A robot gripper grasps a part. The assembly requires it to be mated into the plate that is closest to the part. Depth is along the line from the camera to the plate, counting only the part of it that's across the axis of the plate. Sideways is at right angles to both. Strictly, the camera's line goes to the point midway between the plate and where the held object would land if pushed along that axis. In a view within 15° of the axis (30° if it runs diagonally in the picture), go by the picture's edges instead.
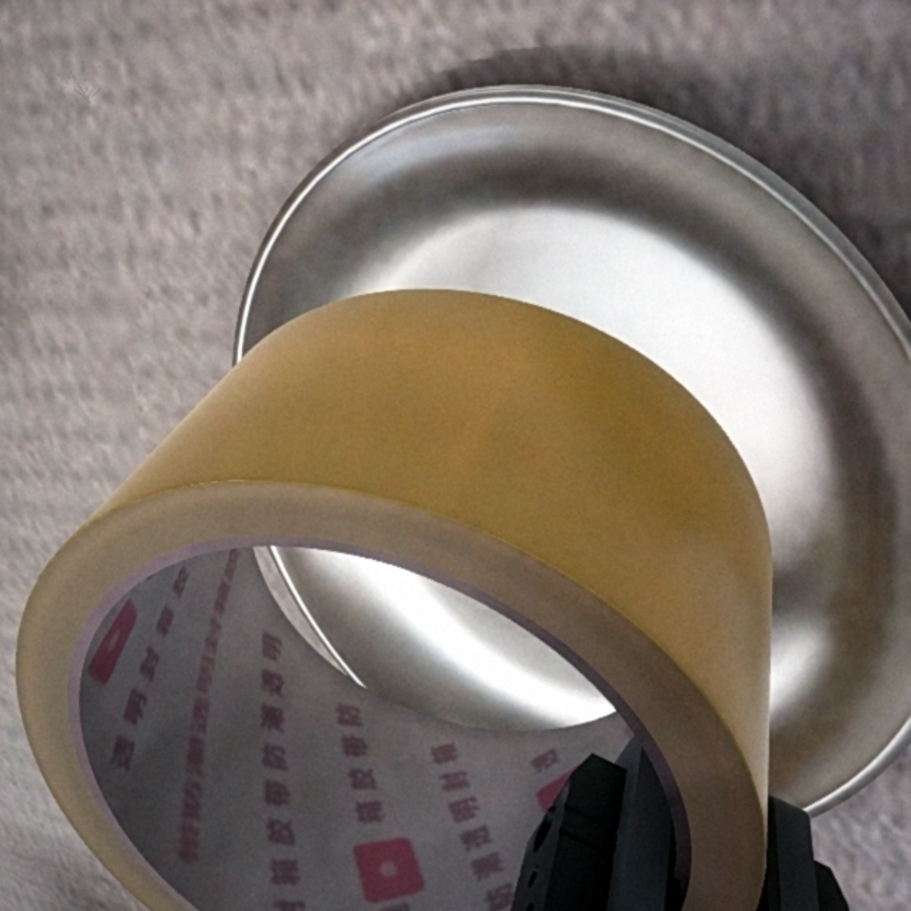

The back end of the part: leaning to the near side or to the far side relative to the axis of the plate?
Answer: near side
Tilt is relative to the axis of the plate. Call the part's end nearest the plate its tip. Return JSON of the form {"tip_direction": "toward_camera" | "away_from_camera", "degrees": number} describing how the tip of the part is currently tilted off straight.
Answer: {"tip_direction": "away_from_camera", "degrees": 7.7}
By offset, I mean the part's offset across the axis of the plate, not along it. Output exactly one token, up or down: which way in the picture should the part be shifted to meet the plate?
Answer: down
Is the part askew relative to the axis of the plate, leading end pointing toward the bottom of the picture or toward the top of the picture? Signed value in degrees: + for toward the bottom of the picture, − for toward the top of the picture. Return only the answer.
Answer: -16.3
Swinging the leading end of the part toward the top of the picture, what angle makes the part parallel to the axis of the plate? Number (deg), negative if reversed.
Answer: -16.3
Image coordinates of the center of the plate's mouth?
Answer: (534, 507)
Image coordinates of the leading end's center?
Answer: (467, 554)
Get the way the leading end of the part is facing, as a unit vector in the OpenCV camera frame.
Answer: [0.25, -0.50, 0.83]
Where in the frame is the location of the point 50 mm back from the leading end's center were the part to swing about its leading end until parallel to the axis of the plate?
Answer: (257, 733)
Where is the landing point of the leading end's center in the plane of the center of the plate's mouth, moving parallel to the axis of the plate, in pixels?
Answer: (530, 500)
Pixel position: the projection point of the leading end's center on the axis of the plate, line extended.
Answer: (471, 562)
